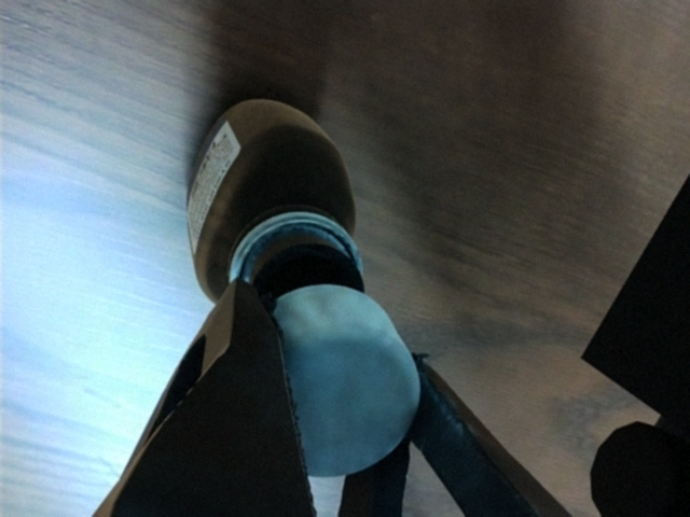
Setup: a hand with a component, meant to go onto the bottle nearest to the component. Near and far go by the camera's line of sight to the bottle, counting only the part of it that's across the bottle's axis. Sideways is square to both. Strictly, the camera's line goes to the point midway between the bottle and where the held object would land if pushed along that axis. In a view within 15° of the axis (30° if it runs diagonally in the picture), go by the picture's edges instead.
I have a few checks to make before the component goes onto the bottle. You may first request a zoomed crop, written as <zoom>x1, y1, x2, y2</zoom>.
<zoom>150, 180, 450, 480</zoom>
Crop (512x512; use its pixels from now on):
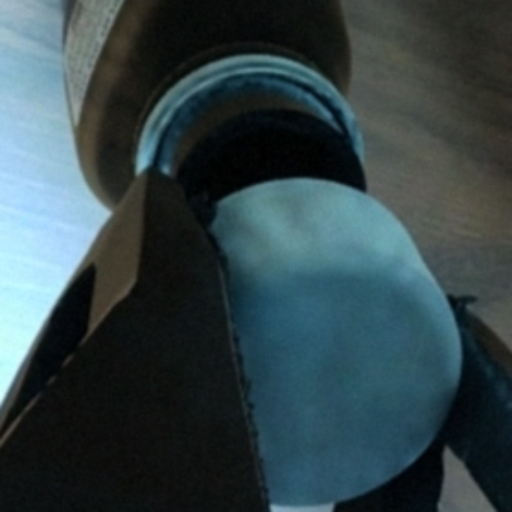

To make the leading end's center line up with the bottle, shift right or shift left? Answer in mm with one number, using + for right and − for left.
2.8

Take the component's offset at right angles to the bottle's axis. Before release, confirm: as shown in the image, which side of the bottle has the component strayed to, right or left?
Left

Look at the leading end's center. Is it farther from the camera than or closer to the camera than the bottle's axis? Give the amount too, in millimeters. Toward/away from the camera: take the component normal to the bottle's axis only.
Farther, 0.6 mm

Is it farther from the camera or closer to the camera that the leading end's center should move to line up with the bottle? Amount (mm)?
Closer, 0.6 mm

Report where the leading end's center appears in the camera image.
(287, 307)

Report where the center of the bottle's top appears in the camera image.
(269, 205)

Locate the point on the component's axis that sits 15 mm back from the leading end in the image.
(319, 381)

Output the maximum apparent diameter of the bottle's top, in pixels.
202 px

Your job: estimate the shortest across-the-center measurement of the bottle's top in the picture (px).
178 px

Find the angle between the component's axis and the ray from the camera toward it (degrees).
31°

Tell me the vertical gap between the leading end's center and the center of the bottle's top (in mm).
23.2 mm

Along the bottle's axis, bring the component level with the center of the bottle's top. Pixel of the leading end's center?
(249, 218)
